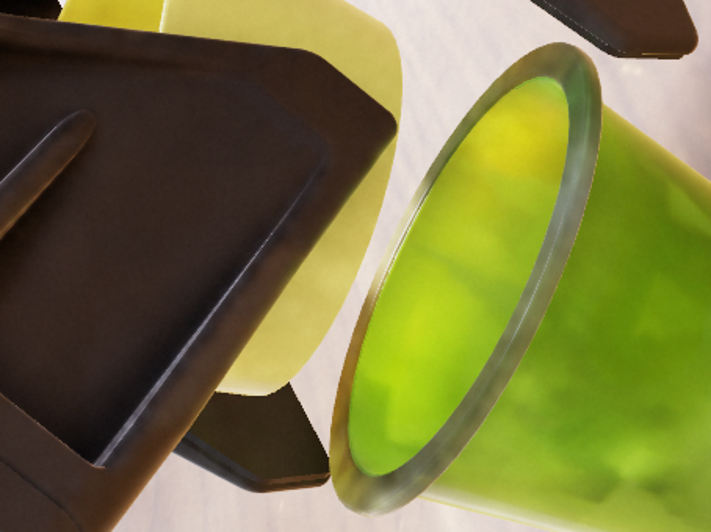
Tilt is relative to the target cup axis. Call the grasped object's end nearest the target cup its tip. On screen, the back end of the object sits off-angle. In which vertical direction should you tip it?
Up
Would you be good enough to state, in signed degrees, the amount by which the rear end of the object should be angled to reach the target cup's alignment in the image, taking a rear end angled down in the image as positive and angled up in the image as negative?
-6°
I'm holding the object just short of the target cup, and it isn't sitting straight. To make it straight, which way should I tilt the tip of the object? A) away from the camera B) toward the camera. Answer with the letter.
B
